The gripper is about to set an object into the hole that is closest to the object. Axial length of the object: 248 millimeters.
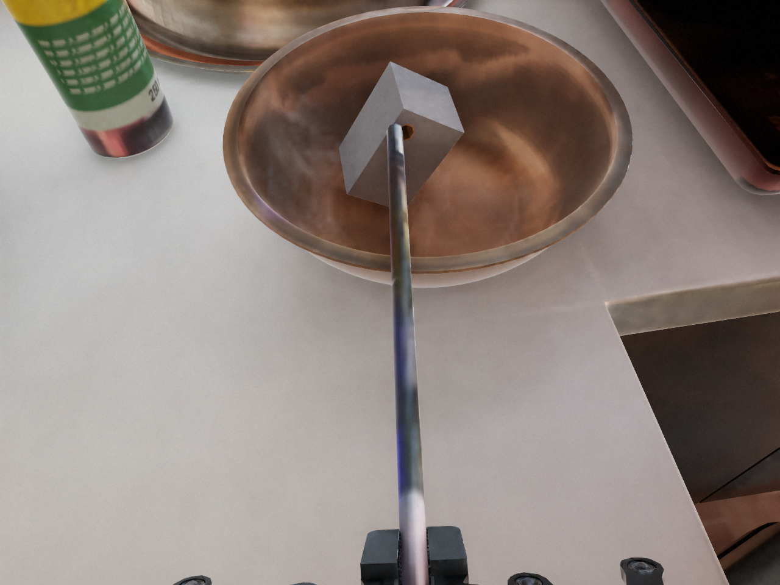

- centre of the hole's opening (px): (404,132)
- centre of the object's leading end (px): (394,130)
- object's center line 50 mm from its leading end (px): (396,182)
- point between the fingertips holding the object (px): (415,563)
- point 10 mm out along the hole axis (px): (408,145)
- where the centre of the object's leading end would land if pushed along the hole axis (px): (394,128)
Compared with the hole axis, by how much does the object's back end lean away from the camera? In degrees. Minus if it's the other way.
-14
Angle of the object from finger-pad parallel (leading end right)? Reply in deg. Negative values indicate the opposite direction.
0
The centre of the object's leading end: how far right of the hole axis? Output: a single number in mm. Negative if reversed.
-4.6
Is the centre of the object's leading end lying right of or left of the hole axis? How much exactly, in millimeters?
left, 4.6 mm
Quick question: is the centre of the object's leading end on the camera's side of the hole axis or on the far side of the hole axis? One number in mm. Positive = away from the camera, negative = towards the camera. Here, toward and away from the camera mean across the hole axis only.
-4.5
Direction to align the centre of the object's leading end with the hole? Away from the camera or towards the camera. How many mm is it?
away, 4.5 mm
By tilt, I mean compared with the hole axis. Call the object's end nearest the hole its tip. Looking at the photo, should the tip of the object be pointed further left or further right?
It should be pointed further left.
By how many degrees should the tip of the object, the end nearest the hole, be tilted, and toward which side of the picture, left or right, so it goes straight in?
5° to the left
